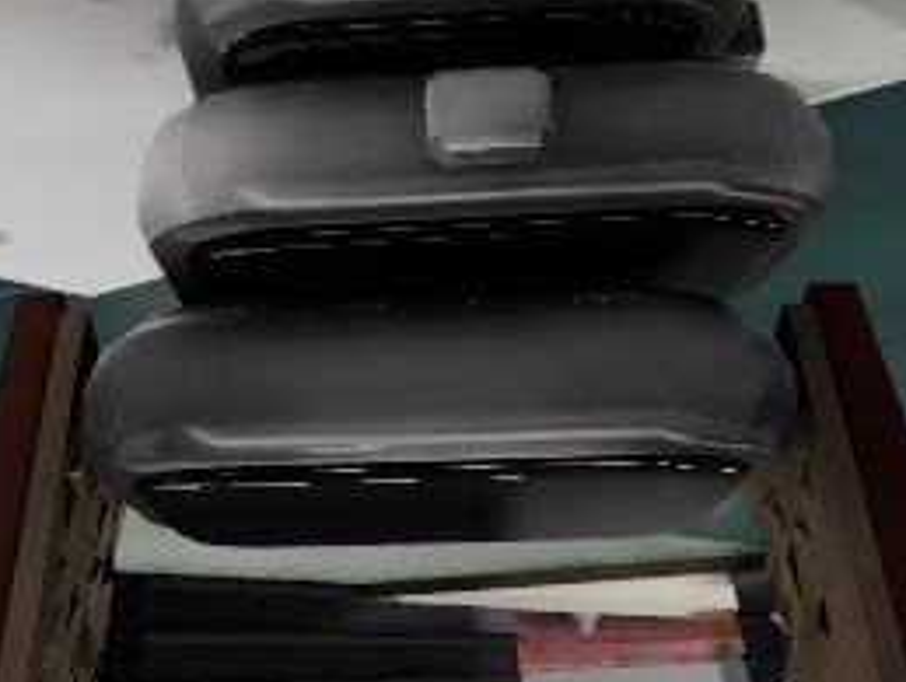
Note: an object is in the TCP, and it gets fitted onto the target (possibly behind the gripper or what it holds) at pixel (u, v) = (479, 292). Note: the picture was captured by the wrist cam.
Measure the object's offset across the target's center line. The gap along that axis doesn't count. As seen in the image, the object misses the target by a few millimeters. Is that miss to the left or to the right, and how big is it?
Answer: To the left, 4.2 mm

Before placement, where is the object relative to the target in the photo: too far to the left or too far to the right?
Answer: It's too far to the left.

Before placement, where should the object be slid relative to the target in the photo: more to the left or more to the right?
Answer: It should be slid more to the right.

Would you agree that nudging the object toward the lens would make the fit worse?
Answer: No

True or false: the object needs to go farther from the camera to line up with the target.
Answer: False

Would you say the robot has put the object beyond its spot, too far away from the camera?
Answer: Yes

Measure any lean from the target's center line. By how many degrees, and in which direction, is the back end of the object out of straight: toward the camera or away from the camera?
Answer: 2°, toward the camera

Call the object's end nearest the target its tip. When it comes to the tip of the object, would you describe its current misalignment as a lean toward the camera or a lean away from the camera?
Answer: Away

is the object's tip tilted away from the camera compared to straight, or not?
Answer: yes
